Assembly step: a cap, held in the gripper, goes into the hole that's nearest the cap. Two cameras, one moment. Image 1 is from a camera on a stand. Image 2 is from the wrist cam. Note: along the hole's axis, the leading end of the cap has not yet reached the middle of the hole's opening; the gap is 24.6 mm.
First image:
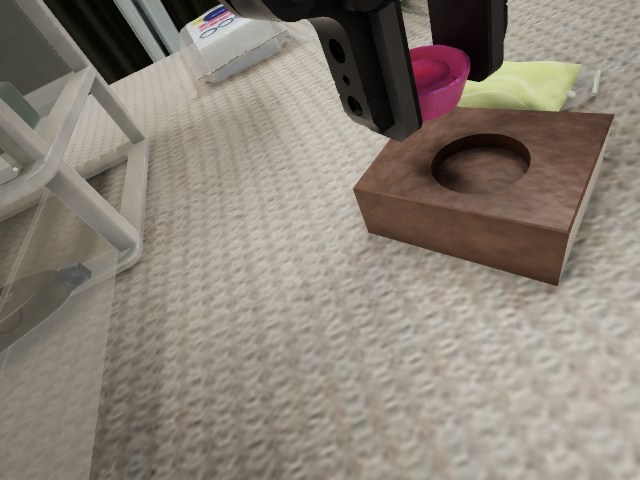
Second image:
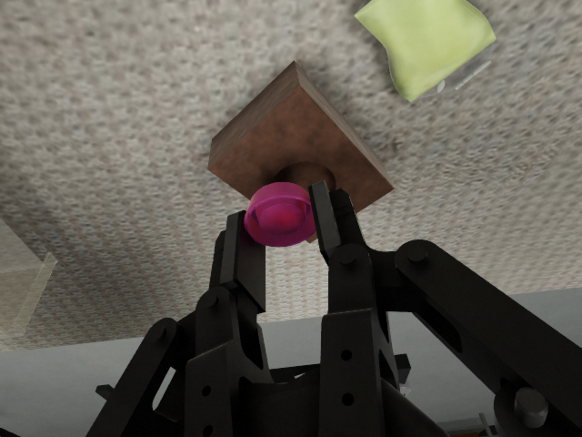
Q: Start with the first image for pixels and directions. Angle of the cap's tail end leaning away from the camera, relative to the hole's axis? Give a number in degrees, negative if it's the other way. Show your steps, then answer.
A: Leading end at [421, 99]
10 mm back along its center line: [419, 71]
If it were straight, that would be at [417, 71]
The difference has a component of 0.7 px towards the camera
At about 1.54 px/mm, that's 0.7 / 1.54 = 0.5 mm
Its tail end leans asin(0.5 / 10) = 3° that way, so its leading end points away from the camera
Answer: -3

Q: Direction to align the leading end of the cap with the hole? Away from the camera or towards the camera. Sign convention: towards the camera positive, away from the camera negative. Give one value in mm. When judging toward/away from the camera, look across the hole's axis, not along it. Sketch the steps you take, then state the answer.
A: The first image: leading end at [421, 99], hole at [478, 161]
The second image: leading end at [280, 204], hole at [303, 189]
Let g be the gap along the axis, d the offset away from the first image's camera, and s the offset to the right in the first image
s ≈ -16.4 mm
In the first image it looks 22.5 mm out along the axis: 0.77 g + 0.64 d + 0.05 s = 22.5
In the second image it looks 4.6 mm out along the axis: 0.64 g - 0.65 d + 0.4 s = 4.6
Solving: g = 24.5 mm, d = 7.0 mm
Answer: +7.0

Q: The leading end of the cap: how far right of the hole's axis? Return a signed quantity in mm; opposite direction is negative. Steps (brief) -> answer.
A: Leading end at [421, 99], hole at [478, 161]
Gap along the axis ≈ 24.6 mm
Pushed straight in, it lands at [430, 157]
Its miss has a component of 47.4 px left
Scale that way ≈ 2.89 px/mm
Offset = 47.4 / 2.89 = 16.4 mm
Answer: -16.4
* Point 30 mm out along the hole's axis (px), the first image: [475, 83]
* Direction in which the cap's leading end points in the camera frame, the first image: [0.29, 0.60, 0.75]
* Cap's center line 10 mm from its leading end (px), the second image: [282, 222]
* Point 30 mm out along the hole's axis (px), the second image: [310, 233]
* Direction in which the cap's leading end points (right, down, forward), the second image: [-0.11, -0.73, 0.67]
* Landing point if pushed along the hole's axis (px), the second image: [277, 169]

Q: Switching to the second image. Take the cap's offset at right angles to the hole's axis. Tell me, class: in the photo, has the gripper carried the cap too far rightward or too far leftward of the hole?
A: It has carried it too far leftward.

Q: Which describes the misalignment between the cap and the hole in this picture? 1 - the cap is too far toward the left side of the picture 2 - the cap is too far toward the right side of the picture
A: 1

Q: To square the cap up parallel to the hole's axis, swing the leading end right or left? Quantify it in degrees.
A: 1° right

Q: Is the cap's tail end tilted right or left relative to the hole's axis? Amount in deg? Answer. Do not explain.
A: 1° right
